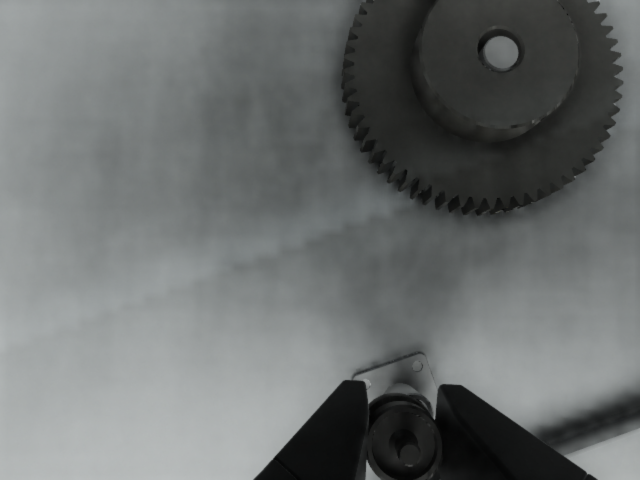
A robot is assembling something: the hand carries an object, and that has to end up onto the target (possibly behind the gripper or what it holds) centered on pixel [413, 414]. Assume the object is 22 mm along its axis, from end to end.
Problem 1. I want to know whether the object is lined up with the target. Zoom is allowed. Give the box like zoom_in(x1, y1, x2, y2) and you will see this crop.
zoom_in(320, 340, 460, 480)
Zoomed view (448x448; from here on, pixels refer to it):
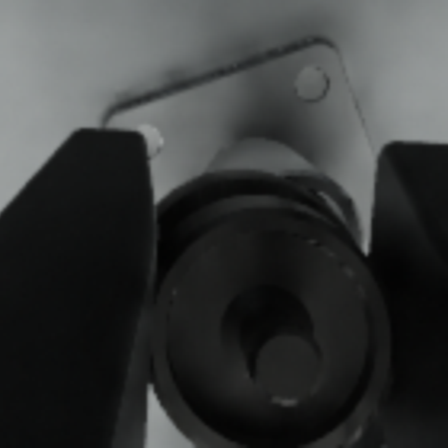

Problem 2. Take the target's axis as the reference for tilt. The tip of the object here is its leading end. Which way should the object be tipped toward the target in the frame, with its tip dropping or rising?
rising

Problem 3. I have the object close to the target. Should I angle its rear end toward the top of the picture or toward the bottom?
Bottom

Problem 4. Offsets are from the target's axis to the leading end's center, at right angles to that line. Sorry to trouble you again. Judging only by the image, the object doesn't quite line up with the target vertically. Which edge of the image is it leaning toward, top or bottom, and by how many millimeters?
Bottom, 3 mm

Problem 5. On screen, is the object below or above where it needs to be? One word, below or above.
below

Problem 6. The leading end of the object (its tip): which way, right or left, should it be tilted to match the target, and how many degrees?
Left, 3°

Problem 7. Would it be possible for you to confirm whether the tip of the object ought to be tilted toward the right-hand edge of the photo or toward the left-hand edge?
It ought to be tilted toward the left-hand edge.
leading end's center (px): (241, 292)
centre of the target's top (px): (298, 239)
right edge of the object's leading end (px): (363, 292)
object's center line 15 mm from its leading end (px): (270, 339)
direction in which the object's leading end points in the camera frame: [0.03, 0.16, 0.99]

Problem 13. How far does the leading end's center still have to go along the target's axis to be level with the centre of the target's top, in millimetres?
Unclear when looking along the axis: about 0 to 3 mm. A look from the side would settle it.
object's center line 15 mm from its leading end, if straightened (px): (286, 352)
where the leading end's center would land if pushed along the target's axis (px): (239, 289)
